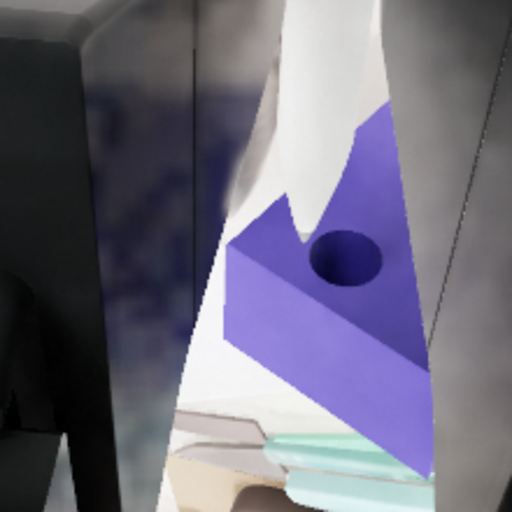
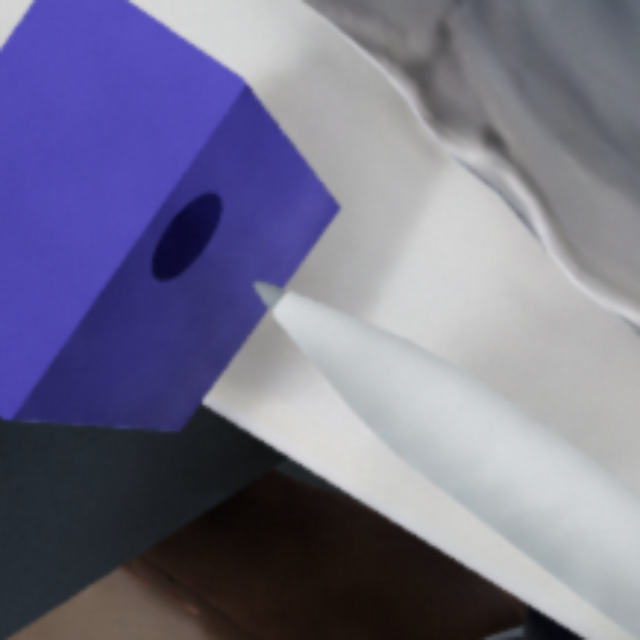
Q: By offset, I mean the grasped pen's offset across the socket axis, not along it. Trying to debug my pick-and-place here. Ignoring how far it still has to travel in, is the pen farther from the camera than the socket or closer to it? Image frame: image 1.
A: Closer

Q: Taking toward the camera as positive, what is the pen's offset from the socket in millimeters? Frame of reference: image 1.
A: 9.8 mm

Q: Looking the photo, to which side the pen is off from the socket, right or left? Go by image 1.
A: Left

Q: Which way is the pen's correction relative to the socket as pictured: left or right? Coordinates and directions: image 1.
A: Right

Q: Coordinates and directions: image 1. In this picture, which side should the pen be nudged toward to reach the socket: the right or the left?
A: It should be nudged toward the right.
